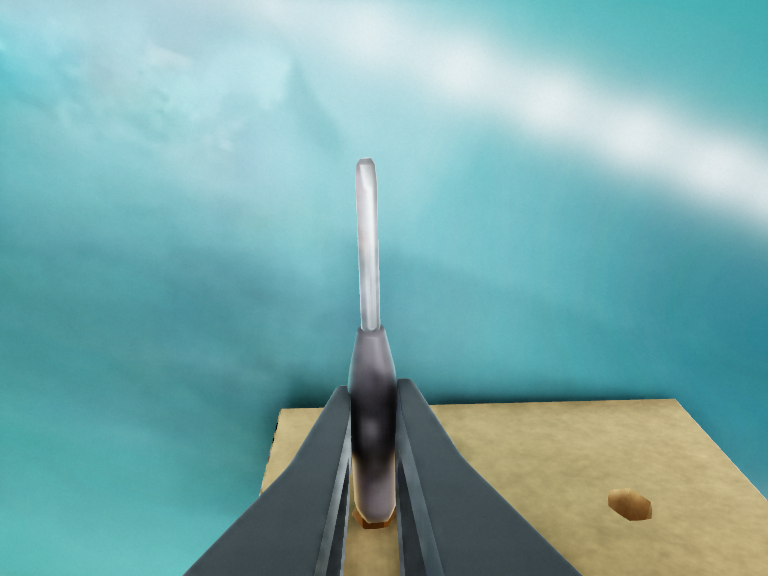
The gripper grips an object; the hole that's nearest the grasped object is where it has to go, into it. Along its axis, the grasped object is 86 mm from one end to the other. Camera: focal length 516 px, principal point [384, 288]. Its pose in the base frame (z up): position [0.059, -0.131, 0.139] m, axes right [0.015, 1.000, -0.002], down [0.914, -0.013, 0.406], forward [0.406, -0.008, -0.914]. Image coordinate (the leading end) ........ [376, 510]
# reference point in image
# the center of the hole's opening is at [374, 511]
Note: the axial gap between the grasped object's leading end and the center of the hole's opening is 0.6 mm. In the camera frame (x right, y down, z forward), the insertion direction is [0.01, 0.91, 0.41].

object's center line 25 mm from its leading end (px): [374, 434]
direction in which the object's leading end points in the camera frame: [0.01, 0.88, 0.48]
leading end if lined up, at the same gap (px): [374, 510]
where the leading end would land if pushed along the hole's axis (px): [376, 512]
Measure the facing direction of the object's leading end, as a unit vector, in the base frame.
[1.00, 0.00, -0.08]
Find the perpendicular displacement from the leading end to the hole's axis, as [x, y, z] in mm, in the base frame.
[0.0, -0.5, -0.1]
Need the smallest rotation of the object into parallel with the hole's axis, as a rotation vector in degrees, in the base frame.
[0, -5, 0]
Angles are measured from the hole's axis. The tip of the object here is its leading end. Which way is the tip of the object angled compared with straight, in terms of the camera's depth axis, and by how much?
Away from the camera, 4.5°
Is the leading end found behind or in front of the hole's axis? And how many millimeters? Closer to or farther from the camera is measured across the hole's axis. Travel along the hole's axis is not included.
0.1 mm in front
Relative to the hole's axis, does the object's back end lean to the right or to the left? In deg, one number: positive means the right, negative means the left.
-0.4
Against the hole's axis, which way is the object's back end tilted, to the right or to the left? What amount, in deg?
0.4° left
